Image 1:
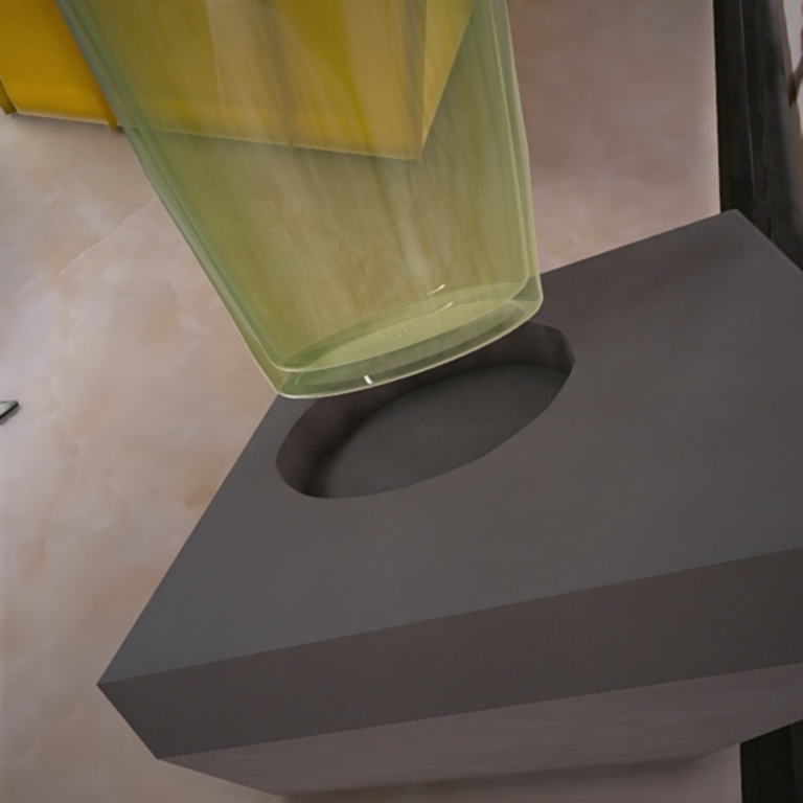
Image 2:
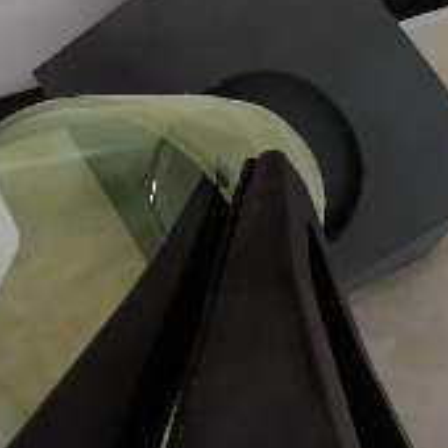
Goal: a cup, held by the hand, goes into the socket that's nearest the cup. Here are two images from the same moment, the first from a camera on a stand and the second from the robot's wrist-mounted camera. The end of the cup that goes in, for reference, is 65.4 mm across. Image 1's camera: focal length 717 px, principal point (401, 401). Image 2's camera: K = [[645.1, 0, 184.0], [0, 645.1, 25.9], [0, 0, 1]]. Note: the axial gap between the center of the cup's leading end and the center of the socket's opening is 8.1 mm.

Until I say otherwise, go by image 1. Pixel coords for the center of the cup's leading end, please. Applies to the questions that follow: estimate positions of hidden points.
(407, 345)
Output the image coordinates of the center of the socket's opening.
(419, 398)
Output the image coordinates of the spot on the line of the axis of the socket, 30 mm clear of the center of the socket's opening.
(362, 271)
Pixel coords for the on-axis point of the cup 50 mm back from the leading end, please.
(331, 118)
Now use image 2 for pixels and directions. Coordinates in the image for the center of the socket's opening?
(262, 167)
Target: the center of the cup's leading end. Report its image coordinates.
(233, 191)
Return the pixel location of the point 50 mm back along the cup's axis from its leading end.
(168, 238)
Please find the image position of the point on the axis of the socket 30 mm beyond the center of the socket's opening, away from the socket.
(247, 182)
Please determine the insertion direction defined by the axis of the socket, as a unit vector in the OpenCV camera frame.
[0.26, 0.06, 0.96]
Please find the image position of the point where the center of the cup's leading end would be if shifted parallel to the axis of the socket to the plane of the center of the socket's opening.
(238, 186)
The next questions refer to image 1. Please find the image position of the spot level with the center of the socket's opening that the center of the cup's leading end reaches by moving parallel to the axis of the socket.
(421, 376)
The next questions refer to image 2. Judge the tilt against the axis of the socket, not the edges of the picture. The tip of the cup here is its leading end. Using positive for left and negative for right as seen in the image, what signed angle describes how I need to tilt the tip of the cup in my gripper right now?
9.4°
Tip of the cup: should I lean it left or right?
Left.
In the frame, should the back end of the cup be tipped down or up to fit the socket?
up
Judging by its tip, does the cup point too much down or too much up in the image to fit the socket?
up
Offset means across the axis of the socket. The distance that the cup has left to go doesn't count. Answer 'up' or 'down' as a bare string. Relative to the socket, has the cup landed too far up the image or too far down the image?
down
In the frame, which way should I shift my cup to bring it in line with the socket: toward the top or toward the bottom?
top
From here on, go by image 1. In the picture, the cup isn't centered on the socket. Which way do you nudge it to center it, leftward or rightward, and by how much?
Leftward, 2.3 mm
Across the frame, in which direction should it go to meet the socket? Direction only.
left
